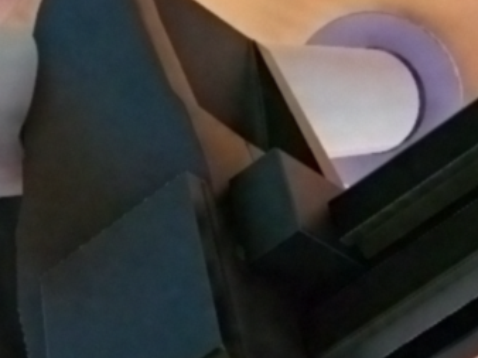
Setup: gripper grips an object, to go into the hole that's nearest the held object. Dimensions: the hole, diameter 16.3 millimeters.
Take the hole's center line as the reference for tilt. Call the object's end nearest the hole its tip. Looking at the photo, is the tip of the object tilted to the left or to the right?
To the right.

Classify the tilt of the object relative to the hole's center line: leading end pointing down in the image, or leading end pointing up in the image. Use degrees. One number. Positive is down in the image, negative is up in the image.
1
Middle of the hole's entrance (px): (372, 99)
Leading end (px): (372, 100)
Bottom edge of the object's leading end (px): (372, 152)
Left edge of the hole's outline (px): (320, 99)

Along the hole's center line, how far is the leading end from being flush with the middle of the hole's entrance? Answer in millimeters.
Unclear from nearly end-on: roughly 0 to 13 mm. A look from the side would settle it.
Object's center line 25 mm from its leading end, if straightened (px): (359, 107)
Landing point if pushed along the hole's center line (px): (374, 99)
